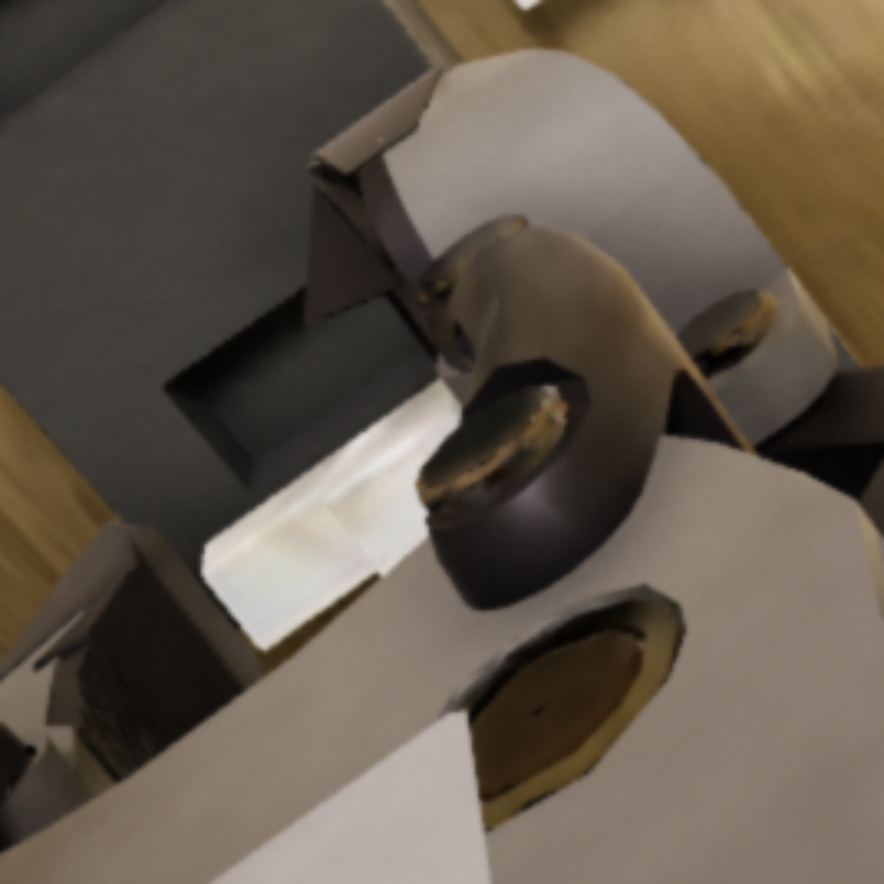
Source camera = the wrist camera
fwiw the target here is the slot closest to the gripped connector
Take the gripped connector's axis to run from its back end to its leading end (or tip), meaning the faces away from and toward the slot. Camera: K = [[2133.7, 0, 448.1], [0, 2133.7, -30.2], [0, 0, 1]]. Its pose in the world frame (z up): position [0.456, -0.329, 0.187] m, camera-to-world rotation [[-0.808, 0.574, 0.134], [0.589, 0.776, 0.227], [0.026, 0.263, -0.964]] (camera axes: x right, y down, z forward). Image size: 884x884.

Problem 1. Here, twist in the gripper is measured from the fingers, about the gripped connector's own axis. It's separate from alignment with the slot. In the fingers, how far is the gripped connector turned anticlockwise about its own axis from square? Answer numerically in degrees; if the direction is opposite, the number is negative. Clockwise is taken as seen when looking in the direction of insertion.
-1
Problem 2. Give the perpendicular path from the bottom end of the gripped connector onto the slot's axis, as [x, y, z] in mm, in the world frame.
[-6.0, -9.9, 0.0]
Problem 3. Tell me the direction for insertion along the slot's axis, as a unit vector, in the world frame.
[0.00, 0.00, -1.00]
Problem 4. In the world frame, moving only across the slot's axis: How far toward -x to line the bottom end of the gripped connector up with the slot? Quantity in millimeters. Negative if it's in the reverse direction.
6.0
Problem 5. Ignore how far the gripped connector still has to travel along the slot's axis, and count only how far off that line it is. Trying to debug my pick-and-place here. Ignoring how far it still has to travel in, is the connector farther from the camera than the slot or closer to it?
Farther
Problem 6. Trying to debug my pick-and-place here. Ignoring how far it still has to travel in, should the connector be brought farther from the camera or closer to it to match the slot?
Closer
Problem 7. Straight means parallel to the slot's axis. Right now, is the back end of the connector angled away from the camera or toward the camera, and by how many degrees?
Toward the camera, 7 degrees
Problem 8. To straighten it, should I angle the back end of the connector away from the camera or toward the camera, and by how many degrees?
Away from the camera, 7 degrees
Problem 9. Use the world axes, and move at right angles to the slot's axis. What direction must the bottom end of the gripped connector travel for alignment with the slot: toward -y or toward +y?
-y
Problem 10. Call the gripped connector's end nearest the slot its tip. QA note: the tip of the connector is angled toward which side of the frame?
Left
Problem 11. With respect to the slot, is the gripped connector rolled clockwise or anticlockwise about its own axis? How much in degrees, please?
1 degree clockwise
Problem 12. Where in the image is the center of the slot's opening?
[342, 348]
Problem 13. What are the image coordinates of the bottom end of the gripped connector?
[353, 498]
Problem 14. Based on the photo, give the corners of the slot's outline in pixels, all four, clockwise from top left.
[160, 386], [436, 195], [525, 309], [251, 495]
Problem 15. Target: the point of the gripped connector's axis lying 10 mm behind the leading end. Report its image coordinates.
[357, 545]
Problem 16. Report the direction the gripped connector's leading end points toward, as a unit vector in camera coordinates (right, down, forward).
[-0.07, -0.14, 0.99]
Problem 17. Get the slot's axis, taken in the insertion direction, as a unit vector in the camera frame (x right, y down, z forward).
[-0.03, -0.26, 0.96]
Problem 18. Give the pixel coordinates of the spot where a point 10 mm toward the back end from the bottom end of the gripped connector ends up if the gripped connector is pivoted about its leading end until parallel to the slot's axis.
[351, 560]
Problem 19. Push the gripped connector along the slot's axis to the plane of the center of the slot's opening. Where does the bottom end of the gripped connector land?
[354, 467]
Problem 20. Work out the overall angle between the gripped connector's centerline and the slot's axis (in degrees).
8
